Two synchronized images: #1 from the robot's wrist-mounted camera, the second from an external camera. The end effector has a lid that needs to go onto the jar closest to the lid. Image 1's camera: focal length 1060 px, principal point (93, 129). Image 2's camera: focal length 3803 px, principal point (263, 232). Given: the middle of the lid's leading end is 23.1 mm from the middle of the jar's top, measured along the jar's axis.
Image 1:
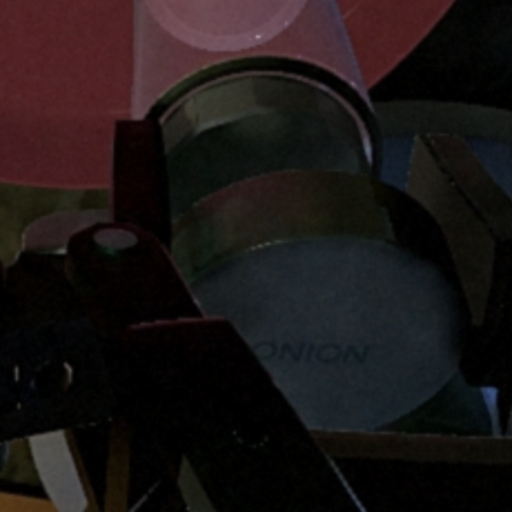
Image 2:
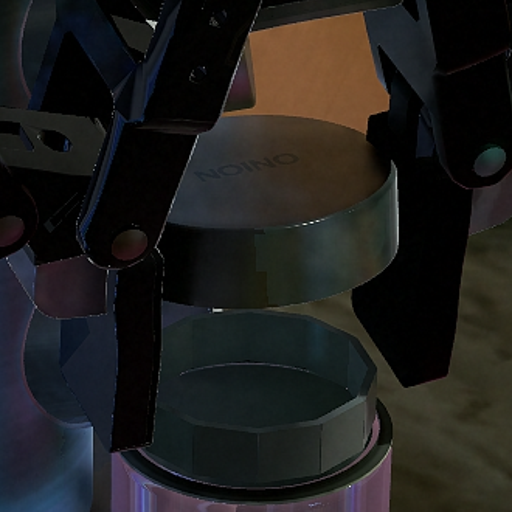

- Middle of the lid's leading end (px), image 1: (295, 280)
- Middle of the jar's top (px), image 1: (261, 201)
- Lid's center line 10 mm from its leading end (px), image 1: (305, 334)
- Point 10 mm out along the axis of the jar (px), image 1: (267, 240)
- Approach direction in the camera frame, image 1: [0.04, -0.56, 0.83]
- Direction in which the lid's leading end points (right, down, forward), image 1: [0.01, -0.63, 0.78]
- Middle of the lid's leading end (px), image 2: (251, 247)
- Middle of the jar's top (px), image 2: (253, 368)
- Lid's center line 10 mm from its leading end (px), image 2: (248, 185)
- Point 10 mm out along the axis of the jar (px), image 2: (255, 311)
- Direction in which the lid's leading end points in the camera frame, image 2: [0.04, 0.91, 0.41]
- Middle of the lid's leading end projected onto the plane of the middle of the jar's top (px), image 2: (249, 382)
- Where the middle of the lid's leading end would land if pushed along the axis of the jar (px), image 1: (278, 184)
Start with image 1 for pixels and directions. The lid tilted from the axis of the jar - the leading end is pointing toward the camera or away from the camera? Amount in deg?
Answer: Toward, 5°
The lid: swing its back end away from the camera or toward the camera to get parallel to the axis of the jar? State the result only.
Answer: Toward
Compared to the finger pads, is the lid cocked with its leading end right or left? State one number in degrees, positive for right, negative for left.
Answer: 0
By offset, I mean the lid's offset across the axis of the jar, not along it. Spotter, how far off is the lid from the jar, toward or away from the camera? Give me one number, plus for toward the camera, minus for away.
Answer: +2.9 mm
